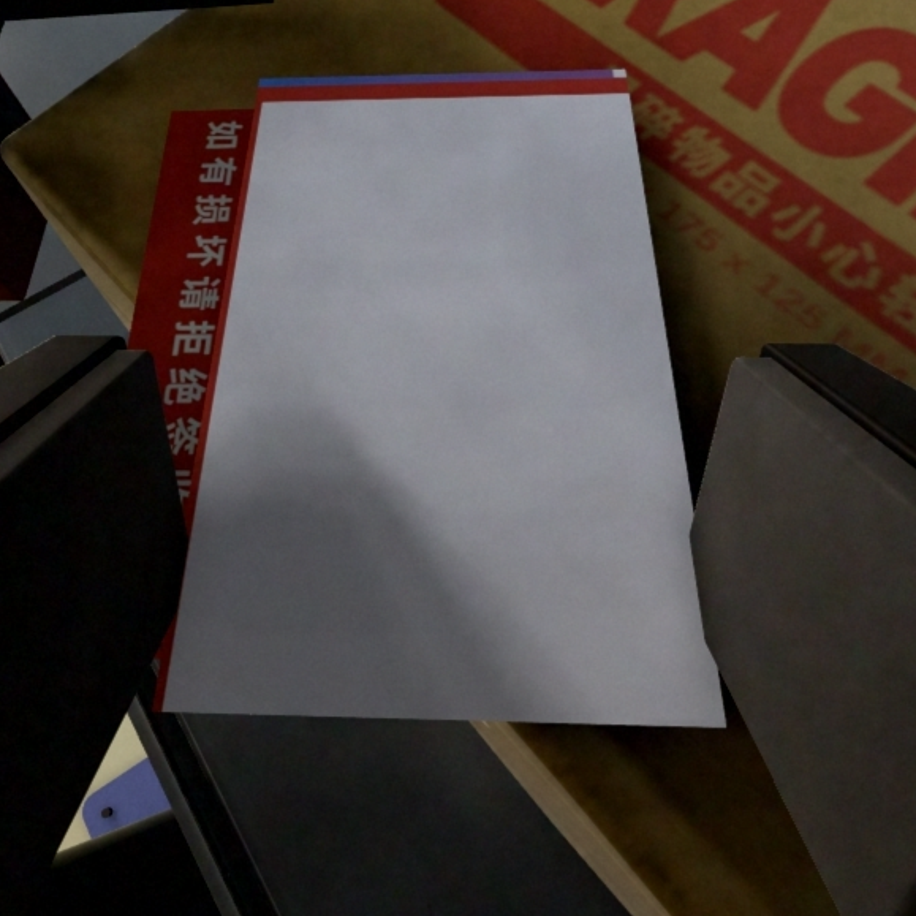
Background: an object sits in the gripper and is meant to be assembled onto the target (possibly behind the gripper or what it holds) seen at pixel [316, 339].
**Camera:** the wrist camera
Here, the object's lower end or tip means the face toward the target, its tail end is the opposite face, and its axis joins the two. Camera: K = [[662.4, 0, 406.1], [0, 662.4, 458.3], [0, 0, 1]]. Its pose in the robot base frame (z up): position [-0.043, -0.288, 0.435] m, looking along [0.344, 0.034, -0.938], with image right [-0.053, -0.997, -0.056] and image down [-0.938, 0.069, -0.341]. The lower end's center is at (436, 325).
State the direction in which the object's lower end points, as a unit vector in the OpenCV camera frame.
[0.05, 0.40, 0.91]
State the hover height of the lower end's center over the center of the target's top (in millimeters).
8.3
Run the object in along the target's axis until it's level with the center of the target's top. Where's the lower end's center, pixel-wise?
(437, 358)
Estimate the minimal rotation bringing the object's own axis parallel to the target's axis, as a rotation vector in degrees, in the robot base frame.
[-1, -4, 0]
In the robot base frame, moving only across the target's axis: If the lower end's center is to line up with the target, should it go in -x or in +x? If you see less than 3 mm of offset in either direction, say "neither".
+x
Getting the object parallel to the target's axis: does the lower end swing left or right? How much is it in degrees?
1° right
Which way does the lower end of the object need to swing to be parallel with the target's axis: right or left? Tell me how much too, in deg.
1° right
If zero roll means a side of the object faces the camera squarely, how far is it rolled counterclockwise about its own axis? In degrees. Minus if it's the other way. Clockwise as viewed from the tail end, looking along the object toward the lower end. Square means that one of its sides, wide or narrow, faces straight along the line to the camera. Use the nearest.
-1
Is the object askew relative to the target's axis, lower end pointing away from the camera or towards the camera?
towards
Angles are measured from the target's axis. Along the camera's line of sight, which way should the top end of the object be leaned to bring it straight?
Toward the camera
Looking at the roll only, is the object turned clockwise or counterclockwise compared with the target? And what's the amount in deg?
0°
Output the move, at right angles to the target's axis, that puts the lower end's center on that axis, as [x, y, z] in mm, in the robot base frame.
[4.2, 16.4, 0.0]
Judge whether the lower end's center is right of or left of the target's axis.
right
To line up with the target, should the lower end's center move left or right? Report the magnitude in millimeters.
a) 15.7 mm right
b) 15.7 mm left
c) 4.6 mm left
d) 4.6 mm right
b
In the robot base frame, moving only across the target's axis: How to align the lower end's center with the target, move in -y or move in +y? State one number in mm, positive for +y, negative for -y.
+16.4
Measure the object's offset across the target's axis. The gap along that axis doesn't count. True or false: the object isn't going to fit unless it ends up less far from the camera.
False
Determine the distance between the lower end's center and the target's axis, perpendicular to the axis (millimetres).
17.0
